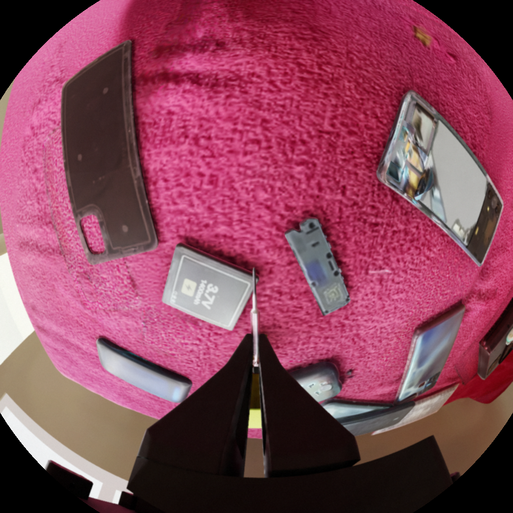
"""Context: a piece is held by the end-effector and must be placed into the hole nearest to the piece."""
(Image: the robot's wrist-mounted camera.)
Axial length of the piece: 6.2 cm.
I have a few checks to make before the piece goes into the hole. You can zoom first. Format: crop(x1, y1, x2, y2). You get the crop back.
crop(220, 300, 320, 400)
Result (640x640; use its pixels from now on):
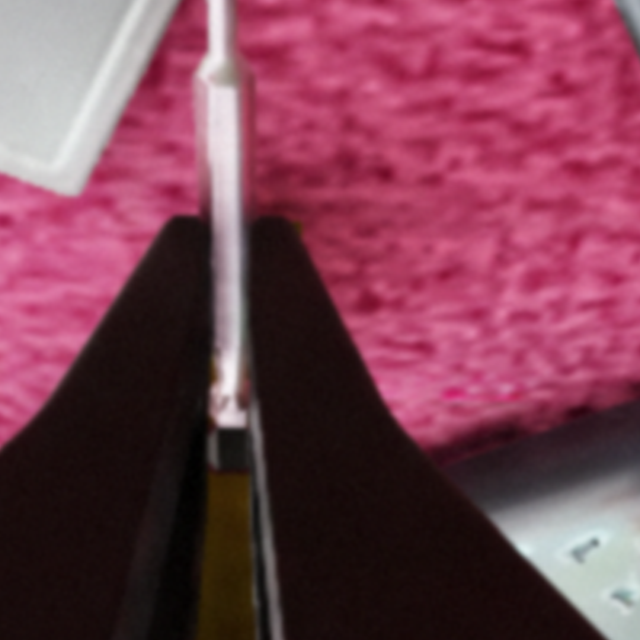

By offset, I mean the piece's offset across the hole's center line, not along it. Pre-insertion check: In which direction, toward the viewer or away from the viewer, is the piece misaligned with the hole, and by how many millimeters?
Toward the viewer, 3 mm

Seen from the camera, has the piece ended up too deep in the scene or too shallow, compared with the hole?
Too shallow

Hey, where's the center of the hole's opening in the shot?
(231, 448)

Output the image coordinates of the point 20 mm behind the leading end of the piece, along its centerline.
(228, 262)

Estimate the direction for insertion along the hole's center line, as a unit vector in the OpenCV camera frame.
[0.02, 0.93, 0.36]

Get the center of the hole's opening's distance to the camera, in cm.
13.3 cm

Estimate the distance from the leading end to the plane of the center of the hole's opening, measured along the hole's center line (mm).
9

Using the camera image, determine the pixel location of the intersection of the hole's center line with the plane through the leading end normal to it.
(228, 393)

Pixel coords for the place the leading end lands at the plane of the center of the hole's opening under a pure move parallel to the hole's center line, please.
(235, 468)
